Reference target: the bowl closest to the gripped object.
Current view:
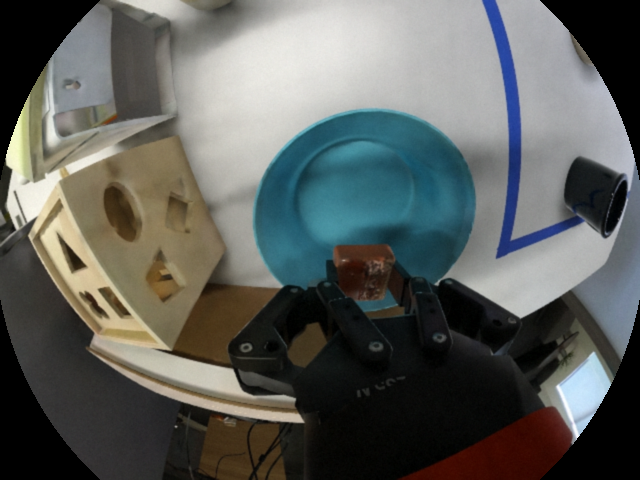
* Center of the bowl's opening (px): (372, 234)
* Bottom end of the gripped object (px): (358, 268)
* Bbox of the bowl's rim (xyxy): [256, 112, 472, 310]
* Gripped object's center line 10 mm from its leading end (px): (360, 276)
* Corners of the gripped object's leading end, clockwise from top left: (331, 243), (390, 243), (380, 288), (329, 290)
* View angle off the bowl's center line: 33°
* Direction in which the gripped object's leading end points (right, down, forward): [-0.01, -0.51, 0.86]
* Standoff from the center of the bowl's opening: 3 mm
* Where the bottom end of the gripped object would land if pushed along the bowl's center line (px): (358, 265)

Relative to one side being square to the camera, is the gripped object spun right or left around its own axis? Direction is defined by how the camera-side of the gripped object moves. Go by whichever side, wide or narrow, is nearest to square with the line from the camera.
Right

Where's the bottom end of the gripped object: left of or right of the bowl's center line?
Left

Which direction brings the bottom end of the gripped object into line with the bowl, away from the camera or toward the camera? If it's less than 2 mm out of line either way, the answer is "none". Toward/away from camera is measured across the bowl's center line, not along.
Toward

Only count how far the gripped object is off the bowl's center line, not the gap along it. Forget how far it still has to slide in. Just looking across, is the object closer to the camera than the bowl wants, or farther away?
farther away

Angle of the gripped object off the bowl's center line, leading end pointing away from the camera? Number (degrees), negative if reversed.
1
